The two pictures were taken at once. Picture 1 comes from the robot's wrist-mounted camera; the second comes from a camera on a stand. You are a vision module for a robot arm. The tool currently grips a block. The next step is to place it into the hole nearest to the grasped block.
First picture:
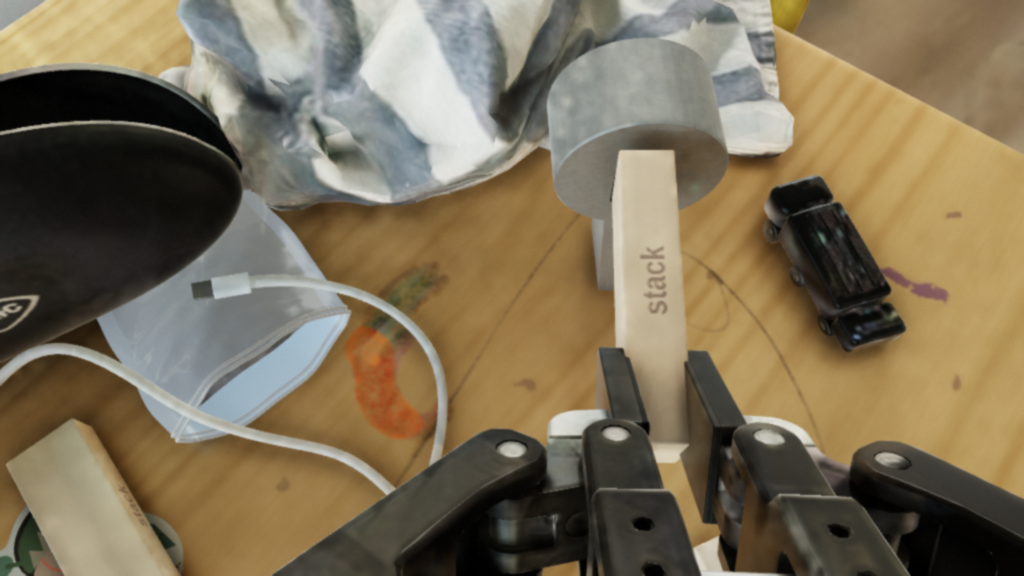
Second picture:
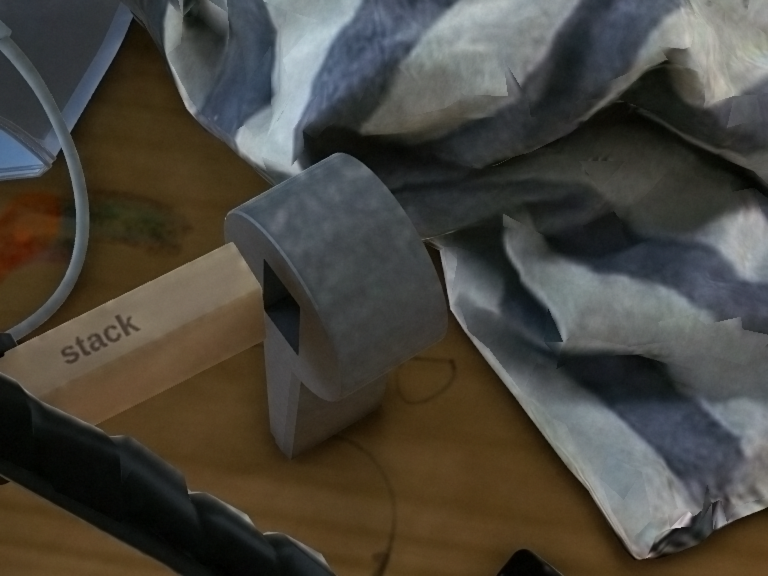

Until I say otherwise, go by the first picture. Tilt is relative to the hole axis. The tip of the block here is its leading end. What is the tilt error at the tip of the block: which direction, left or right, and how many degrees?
Right, 5°
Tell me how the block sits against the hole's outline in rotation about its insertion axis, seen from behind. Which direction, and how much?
Counterclockwise, 2 degrees
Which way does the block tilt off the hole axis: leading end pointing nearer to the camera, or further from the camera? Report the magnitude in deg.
1° nearer
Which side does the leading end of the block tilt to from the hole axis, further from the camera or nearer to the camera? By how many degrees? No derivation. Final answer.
1° nearer
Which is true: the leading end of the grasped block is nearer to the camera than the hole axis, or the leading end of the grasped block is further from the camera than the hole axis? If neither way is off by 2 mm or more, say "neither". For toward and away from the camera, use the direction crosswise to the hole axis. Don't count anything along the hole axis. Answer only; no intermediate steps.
Nearer
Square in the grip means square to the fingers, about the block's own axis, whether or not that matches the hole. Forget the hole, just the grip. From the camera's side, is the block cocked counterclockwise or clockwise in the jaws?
counterclockwise
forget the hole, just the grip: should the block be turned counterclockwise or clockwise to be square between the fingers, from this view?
clockwise
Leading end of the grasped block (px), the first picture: (641, 174)
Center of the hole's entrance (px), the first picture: (639, 177)
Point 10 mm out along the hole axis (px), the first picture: (644, 206)
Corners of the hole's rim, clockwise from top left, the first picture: (619, 153), (673, 150), (658, 199), (609, 202)
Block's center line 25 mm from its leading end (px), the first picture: (645, 256)
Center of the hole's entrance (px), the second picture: (281, 308)
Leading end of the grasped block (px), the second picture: (250, 290)
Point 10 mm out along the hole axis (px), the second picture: (244, 328)
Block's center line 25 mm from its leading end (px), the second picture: (151, 339)
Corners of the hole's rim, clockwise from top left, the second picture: (263, 257), (300, 306), (298, 356), (263, 309)
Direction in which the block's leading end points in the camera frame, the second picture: [0.87, -0.44, 0.24]
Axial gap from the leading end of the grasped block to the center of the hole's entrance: 6.9 mm
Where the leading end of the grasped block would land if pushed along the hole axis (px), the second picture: (276, 275)
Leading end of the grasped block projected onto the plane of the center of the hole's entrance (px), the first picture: (638, 153)
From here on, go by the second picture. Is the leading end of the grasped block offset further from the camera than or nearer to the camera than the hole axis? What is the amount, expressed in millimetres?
10.0 mm nearer
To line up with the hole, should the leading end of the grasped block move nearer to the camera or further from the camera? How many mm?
10.0 mm further
